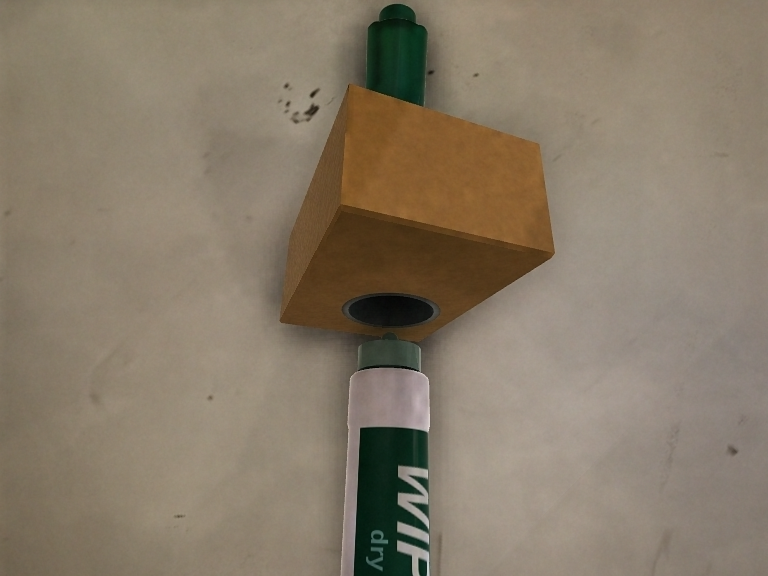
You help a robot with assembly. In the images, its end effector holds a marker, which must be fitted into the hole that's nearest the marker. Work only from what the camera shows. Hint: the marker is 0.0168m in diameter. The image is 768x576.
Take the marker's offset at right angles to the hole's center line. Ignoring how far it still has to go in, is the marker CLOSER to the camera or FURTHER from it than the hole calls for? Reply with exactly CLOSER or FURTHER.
FURTHER
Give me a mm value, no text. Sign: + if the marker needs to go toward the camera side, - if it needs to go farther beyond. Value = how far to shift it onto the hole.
9.3
